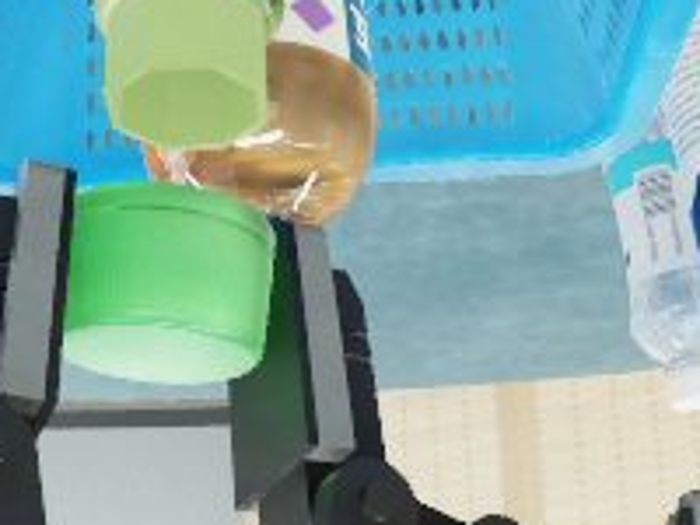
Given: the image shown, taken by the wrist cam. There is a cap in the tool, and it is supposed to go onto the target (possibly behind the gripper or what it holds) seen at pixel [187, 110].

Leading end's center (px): x=165, y=230
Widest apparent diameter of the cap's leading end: 219 px
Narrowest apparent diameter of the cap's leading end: 90 px
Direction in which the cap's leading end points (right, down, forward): [0.10, -0.89, 0.45]
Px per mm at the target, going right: 6.8
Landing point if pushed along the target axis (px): x=168, y=117
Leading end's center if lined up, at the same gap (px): x=184, y=224

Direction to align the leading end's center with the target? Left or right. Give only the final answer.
Right

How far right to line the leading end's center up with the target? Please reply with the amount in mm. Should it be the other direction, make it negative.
2.7

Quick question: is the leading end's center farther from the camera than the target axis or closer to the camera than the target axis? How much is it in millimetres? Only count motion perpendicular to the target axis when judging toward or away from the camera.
2.1 mm farther

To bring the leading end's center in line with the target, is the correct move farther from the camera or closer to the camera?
Closer

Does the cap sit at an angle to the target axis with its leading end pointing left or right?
Right

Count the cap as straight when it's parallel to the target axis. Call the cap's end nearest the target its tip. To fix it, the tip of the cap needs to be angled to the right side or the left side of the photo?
It needs to be angled to the left side.
